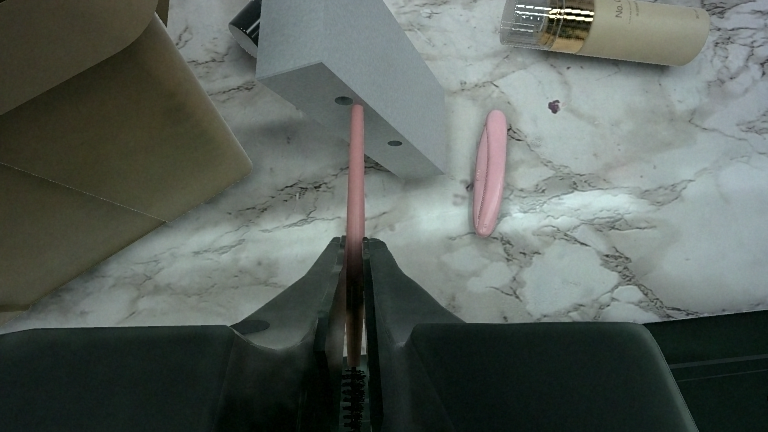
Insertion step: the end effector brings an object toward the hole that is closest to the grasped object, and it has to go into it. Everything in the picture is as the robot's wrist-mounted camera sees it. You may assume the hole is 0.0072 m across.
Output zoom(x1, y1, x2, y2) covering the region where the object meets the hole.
zoom(290, 50, 420, 180)
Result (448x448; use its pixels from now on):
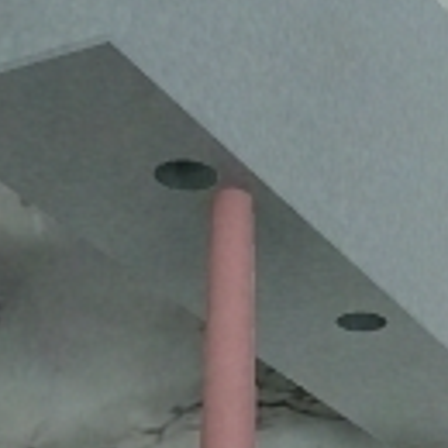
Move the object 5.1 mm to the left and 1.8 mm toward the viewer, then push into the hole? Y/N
Yes. It's already straight, so go ahead.
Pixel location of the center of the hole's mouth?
(186, 175)
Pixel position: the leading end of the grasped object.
(231, 194)
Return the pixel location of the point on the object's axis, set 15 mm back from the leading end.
(230, 319)
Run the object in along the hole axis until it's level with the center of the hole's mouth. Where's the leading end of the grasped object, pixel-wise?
(232, 185)
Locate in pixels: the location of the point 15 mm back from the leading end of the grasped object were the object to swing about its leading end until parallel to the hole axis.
(228, 320)
